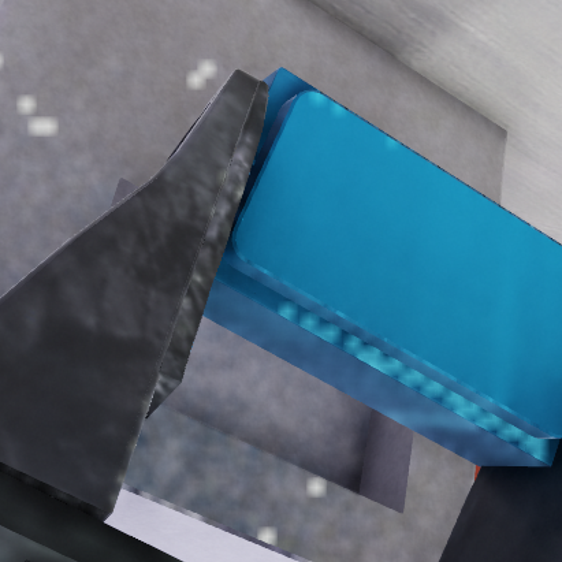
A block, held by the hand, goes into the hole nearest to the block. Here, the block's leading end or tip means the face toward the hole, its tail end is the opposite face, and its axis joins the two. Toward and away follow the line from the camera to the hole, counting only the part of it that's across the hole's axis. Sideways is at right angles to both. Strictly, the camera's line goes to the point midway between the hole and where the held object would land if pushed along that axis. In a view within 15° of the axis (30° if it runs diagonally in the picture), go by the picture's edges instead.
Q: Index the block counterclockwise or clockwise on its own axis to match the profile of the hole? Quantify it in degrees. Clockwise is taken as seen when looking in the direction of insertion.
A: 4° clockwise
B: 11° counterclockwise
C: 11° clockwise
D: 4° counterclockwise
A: D
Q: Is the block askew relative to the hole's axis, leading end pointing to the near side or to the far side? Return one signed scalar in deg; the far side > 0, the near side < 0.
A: 17
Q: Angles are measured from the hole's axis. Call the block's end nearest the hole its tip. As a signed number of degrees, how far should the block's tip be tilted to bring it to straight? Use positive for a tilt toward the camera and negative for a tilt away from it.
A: +17°
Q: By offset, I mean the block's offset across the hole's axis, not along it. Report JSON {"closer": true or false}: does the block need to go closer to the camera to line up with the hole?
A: {"closer": true}
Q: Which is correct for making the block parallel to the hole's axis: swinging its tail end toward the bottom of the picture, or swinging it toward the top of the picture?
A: up
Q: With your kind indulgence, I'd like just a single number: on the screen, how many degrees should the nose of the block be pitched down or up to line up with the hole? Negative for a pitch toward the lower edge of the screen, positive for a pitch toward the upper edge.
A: -7°
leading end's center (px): [360, 291]
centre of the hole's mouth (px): [264, 349]
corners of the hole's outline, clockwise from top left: [120, 176], [425, 340], [403, 514], [62, 359]
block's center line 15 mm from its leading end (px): [408, 277]
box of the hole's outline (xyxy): [62, 176, 425, 514]
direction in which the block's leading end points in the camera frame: [-0.41, 0.15, 0.90]
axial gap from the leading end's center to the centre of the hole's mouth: 25 mm
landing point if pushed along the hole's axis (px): [272, 341]
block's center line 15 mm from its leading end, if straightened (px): [422, 255]
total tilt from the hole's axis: 18°
